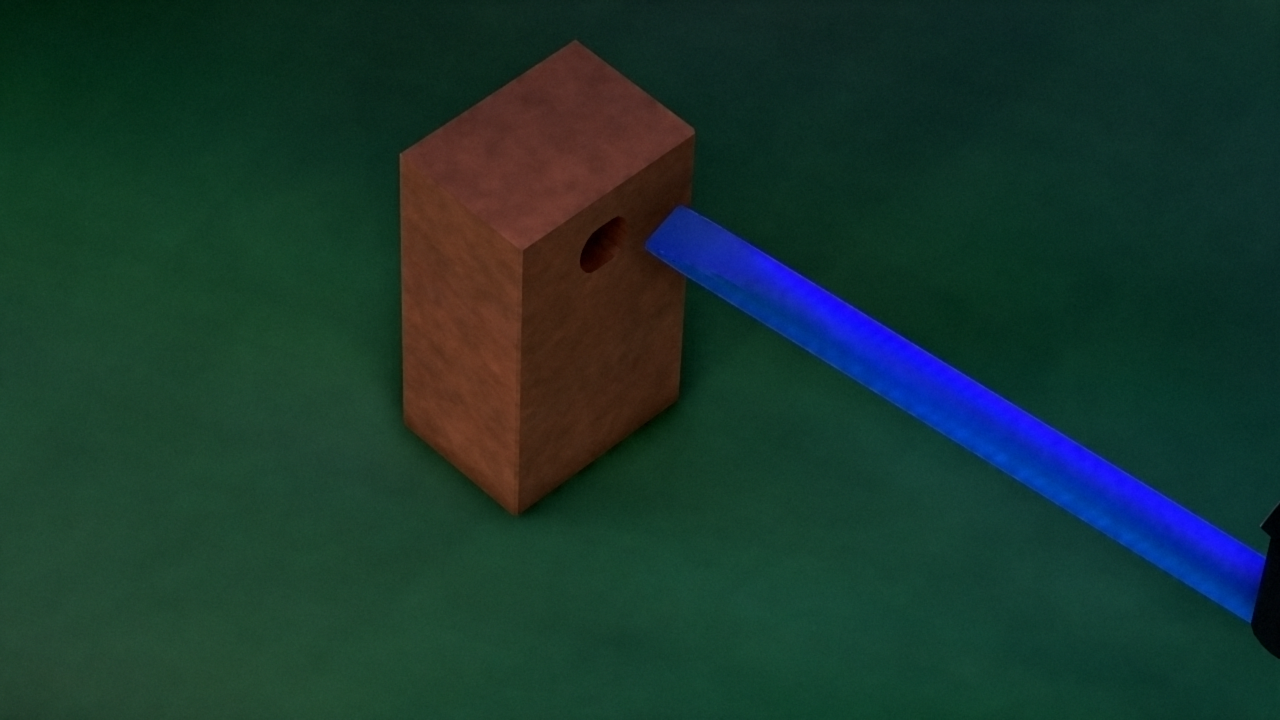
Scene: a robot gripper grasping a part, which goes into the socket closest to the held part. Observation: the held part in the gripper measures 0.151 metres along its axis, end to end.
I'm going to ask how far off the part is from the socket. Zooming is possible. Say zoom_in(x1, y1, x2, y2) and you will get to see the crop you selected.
zoom_in(480, 20, 820, 360)
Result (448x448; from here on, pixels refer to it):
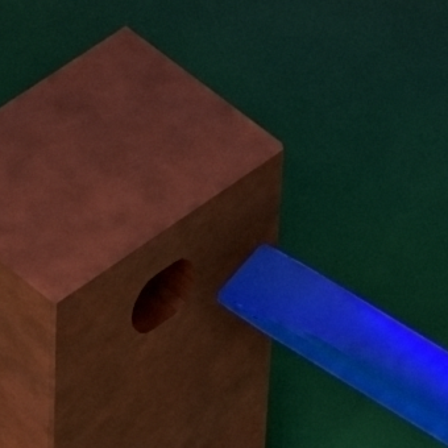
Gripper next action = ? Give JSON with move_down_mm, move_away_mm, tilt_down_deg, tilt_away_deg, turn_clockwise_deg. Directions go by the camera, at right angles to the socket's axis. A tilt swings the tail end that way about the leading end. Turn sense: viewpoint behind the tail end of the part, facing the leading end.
{"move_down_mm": 7.1, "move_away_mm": 2.8, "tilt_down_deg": 6, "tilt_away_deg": -3, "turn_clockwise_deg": 0}
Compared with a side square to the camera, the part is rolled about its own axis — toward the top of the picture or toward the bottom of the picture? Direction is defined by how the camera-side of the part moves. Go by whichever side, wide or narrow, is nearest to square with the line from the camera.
up
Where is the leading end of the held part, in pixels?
(239, 271)
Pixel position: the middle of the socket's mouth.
(163, 296)
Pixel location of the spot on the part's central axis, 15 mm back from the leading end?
(350, 338)
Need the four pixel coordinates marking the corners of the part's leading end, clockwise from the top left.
(262, 240), (264, 246), (215, 301), (214, 295)
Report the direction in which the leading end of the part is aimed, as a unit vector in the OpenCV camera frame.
[-0.77, -0.49, 0.40]
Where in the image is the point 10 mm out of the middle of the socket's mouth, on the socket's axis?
(228, 347)
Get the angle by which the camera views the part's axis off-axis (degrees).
65
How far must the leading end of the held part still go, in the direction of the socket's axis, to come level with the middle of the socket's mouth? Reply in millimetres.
6.9 mm
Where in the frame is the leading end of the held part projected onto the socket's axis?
(208, 331)
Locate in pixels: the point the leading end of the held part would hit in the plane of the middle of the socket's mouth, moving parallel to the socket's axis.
(194, 236)
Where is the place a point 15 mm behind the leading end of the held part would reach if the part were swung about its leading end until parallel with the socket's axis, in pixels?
(339, 348)
